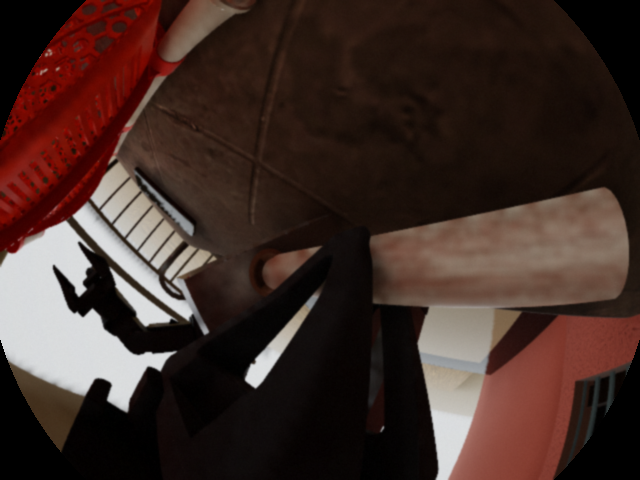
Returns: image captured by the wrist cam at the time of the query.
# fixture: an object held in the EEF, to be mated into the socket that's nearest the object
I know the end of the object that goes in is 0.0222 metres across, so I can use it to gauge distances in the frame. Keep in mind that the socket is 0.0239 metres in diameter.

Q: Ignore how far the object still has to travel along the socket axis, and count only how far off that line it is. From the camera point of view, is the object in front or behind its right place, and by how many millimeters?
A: Behind, 2 mm
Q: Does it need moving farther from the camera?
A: No.
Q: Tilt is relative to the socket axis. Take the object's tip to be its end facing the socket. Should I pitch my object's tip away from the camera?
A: No.
